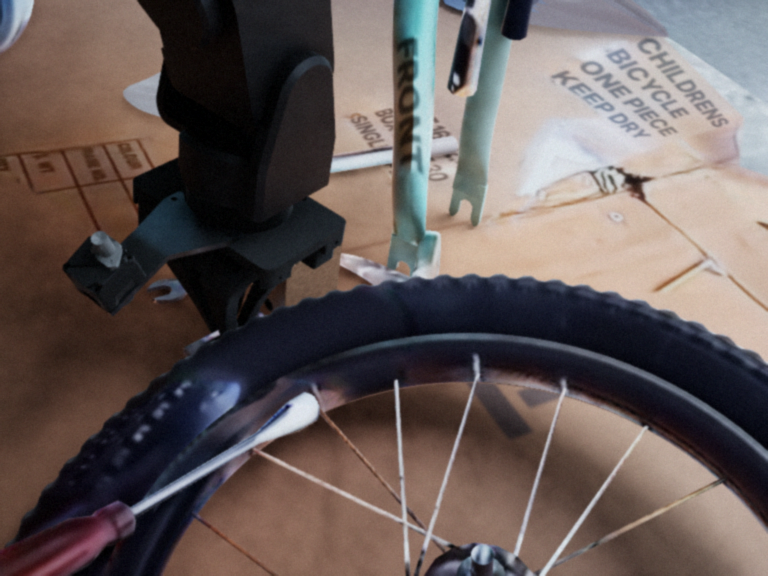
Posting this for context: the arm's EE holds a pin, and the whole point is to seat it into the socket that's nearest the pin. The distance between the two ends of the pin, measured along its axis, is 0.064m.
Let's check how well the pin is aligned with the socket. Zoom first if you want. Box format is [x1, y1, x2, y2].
[220, 270, 320, 370]
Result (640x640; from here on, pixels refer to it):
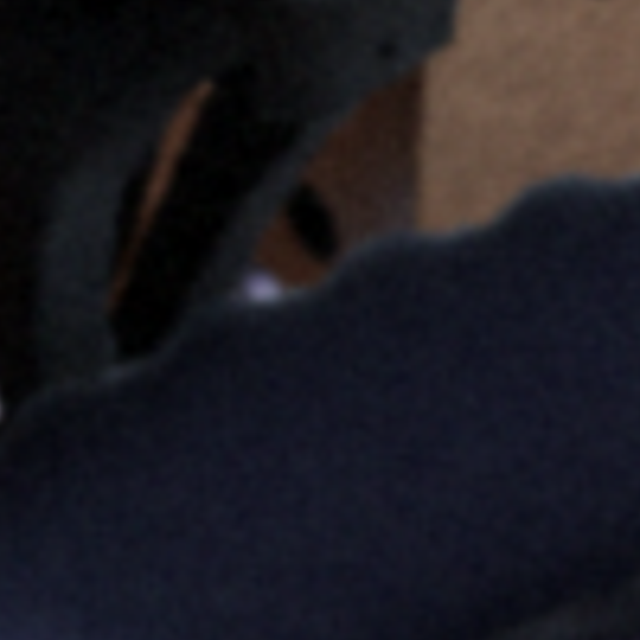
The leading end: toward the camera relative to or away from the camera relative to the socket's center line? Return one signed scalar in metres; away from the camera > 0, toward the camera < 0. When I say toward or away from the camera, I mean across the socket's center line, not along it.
0.0052
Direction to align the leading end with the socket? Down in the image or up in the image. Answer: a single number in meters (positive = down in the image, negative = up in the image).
-0.0039
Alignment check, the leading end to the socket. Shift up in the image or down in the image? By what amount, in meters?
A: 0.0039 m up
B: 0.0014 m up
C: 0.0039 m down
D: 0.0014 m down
A
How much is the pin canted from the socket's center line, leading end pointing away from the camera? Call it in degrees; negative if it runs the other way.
14
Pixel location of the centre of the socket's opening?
[311, 221]
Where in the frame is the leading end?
[259, 289]
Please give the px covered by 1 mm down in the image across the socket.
10.2
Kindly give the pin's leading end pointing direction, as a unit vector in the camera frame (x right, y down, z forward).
[0.57, -0.32, 0.76]
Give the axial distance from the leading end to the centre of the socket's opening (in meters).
0.0055 m
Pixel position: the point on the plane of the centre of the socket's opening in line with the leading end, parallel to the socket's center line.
[305, 267]
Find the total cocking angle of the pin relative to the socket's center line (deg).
14°
